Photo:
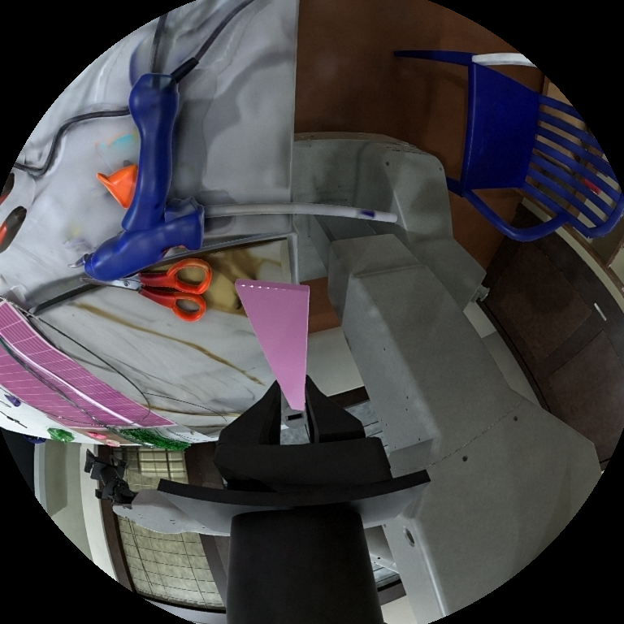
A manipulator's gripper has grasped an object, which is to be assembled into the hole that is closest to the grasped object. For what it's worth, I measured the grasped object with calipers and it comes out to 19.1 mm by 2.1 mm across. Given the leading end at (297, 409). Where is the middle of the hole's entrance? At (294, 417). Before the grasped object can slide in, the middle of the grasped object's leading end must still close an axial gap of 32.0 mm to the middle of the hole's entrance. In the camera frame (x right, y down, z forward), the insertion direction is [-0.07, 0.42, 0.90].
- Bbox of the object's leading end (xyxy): [291, 407, 304, 410]
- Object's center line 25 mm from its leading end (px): (297, 407)
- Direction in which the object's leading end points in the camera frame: [-0.04, 0.49, 0.87]
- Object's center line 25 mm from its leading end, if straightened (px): (297, 409)
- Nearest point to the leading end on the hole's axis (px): (294, 417)
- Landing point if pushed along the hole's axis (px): (297, 409)
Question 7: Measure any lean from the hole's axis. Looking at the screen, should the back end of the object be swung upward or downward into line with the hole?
downward
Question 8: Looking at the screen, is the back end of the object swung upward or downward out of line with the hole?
upward
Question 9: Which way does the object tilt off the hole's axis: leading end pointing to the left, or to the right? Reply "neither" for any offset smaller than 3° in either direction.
neither
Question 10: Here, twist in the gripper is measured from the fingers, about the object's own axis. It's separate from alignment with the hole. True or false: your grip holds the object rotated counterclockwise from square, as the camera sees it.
False
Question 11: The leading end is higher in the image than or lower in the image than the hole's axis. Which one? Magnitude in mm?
12.9 mm higher
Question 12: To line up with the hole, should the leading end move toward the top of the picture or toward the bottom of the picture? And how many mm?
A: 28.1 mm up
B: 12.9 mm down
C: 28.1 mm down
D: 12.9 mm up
B
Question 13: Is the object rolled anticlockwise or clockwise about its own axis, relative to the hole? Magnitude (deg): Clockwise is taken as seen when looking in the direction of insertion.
21° clockwise
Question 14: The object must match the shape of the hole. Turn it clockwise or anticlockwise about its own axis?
Anticlockwise
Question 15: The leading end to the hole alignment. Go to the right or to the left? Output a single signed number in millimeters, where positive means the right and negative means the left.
-4.7
